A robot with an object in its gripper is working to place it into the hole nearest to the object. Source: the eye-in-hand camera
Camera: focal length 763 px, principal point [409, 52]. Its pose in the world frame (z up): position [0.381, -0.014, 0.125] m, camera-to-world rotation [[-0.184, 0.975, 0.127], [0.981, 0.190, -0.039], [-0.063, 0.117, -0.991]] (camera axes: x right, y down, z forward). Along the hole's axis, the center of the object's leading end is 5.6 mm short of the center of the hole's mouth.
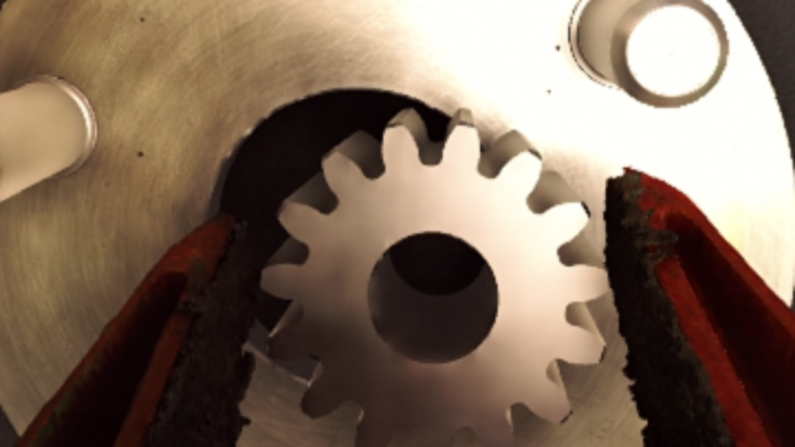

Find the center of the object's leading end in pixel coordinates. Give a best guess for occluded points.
[438, 245]
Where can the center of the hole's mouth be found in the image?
[359, 245]
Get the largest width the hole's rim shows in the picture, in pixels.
315 px
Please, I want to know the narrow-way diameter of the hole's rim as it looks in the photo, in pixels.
300 px
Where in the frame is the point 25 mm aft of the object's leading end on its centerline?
[432, 297]
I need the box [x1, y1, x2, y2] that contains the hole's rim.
[204, 90, 516, 392]
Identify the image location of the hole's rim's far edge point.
[329, 390]
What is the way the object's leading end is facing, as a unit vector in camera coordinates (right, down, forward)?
[0.06, 0.00, 1.00]
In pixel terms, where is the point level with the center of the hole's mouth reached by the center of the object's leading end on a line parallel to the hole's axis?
[438, 232]
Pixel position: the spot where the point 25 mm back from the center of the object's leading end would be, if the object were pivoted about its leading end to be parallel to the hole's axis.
[432, 322]
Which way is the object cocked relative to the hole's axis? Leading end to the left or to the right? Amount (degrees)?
right, 1°
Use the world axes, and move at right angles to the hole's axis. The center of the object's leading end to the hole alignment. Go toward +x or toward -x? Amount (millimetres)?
+x, 4.7 mm
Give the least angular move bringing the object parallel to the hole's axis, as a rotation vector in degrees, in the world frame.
[-1, 7, 0]
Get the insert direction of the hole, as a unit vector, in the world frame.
[0.00, 0.00, -1.00]
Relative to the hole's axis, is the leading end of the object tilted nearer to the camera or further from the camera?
further
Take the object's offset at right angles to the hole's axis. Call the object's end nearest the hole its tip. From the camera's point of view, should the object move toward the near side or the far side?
Toward the far side.
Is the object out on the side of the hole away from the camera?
No
